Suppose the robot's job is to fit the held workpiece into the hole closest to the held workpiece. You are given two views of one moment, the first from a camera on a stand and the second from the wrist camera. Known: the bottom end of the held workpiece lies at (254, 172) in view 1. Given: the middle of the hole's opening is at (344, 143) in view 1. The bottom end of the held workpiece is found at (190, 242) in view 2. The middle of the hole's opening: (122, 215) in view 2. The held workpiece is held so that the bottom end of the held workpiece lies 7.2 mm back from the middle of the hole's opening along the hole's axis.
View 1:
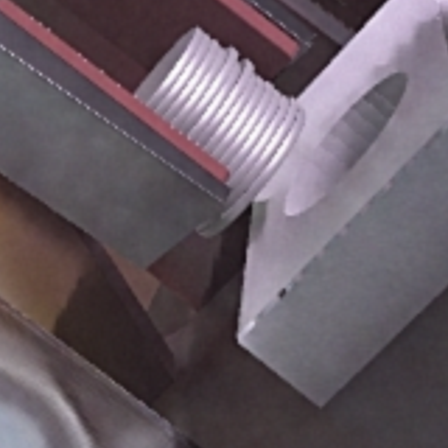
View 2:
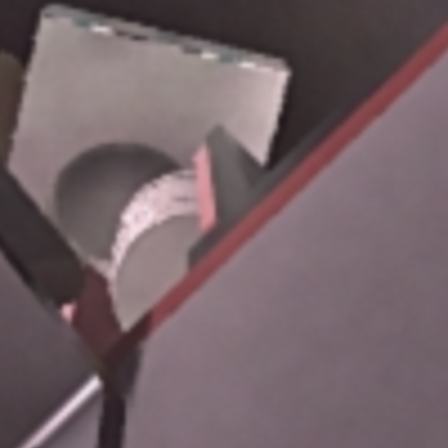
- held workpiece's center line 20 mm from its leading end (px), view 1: (152, 93)
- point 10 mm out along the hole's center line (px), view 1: (294, 101)
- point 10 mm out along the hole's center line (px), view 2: (117, 233)
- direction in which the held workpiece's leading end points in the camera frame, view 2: [-0.04, -0.14, 0.99]
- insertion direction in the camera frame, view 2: [-0.02, -0.14, 0.99]
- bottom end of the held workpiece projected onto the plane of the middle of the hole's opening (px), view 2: (190, 229)
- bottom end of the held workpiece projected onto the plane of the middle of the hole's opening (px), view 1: (289, 201)

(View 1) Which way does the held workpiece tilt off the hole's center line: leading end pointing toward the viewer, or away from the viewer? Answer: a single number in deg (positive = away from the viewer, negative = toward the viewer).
0

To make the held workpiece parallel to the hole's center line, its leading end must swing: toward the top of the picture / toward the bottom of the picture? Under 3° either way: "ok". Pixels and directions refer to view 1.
ok

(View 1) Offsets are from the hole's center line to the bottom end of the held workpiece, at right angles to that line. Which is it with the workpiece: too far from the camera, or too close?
Too far from the camera, 3 mm.
